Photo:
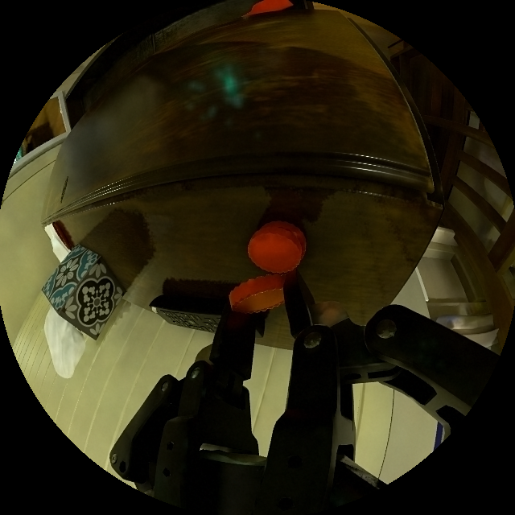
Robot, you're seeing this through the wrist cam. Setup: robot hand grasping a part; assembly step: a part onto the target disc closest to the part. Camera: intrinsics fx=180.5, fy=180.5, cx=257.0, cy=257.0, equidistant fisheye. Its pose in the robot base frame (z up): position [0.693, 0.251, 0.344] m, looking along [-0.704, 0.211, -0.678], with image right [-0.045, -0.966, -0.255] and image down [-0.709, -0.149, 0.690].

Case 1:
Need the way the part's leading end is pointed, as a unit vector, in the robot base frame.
[0.22, 0.48, -0.85]

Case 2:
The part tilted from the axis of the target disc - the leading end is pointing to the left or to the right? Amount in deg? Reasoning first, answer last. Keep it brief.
Leading end at [260, 289]
10 mm back along its center line: [265, 308]
If it were straight, that would be at [255, 306]
The difference has a component of 10.9 px to the right
At about 2.12 px/mm, that's 10.9 / 2.12 = 5.1 mm
Its tail end leans asin(5.1 / 10) = 31° that way, so its leading end points to the left
Answer: 31 degrees left

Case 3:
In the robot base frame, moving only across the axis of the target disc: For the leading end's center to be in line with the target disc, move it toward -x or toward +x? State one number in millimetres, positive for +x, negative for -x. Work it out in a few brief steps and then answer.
Move to the right ≈ 1.6 mm, along [-0.19, -0.98, 0.00]
Move away from the viewer ≈ -0.7 mm, along [-0.98, 0.19, 0.00]
x: 1.6 × -0.19 + -0.7 × -0.98 = 0.4 mm
Answer: +0.4

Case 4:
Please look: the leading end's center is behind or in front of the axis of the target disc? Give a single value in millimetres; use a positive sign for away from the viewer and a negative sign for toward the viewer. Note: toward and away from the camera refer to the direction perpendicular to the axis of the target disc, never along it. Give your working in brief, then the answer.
Leading end at [260, 289], target disc at [273, 255]
Gap along the axis ≈ 25.0 mm
Pushed straight on, it lands at [270, 255]
Its miss has a component of 0.9 px away from the viewer
Scale that way ≈ 1.2 px/mm
Offset = 0.9 / 1.2 = 0.8 mm
Answer: +0.8

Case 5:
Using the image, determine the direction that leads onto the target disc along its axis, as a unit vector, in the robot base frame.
[0.00, 0.00, -1.00]

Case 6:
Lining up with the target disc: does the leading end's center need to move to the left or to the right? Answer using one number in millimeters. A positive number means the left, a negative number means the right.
-1.6

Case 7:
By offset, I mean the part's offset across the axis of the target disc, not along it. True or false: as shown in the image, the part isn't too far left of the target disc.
False

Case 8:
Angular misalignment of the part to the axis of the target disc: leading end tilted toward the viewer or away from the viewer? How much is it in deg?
8 degrees toward

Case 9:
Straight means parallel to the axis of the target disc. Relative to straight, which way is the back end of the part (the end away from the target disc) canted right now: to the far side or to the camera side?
Far side

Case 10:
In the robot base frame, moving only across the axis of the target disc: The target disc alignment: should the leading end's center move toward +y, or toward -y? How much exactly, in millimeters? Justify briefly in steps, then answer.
Move to the right ≈ 1.6 mm, along [-0.19, -0.98, 0.00]
Move away from the viewer ≈ -0.7 mm, along [-0.98, 0.19, 0.00]
y: 1.6 × -0.98 + -0.7 × 0.19 = -1.7 mm
Answer: 1.7 mm -y

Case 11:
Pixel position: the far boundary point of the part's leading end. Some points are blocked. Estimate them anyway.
[255, 301]

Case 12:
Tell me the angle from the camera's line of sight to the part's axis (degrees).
69

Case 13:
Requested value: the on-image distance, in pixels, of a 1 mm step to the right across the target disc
1.7

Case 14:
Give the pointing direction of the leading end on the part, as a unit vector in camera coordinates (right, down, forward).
[-0.26, -0.81, 0.52]

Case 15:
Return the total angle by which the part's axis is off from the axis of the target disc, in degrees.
32
